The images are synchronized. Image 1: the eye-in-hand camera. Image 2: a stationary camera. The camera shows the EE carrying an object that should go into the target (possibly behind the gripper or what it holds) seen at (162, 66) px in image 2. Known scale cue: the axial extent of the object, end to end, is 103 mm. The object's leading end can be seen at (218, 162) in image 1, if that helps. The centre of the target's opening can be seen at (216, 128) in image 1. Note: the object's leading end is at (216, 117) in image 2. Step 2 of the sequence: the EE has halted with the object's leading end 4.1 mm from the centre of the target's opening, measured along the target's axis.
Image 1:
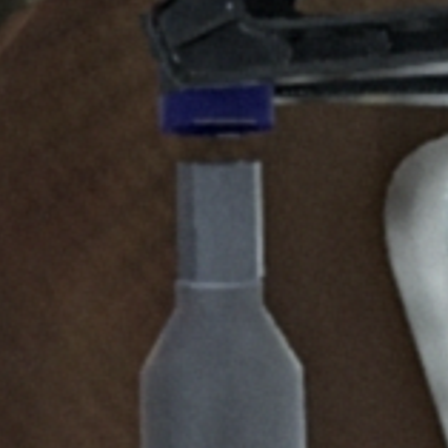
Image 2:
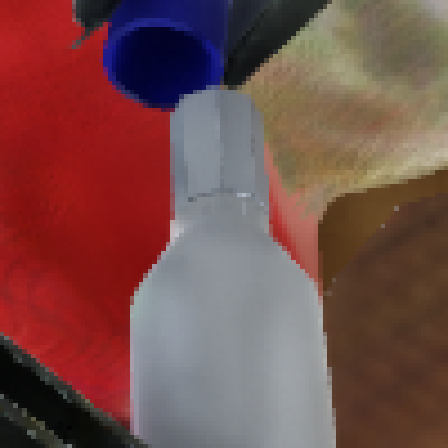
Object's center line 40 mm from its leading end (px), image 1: (225, 417)
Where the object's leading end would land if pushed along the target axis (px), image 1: (217, 137)
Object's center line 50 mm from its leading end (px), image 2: (236, 419)

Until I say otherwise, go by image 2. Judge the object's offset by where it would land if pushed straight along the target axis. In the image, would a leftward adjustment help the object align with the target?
Yes

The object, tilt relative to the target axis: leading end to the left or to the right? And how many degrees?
Left, 8°

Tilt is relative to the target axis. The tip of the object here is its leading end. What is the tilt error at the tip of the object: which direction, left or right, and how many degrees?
Left, 8°
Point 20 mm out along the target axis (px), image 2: (146, 166)

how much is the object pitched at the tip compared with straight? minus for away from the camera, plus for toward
+4°

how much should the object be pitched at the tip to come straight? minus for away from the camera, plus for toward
-4°
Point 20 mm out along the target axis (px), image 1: (220, 261)

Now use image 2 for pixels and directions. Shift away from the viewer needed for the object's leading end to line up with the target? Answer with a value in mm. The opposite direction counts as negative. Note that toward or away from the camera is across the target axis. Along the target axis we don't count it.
-4.5

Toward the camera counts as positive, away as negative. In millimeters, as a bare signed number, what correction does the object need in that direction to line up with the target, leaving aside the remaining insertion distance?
4.5
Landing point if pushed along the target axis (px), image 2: (218, 97)

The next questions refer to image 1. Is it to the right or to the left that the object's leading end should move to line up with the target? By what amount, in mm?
Left, 0.1 mm
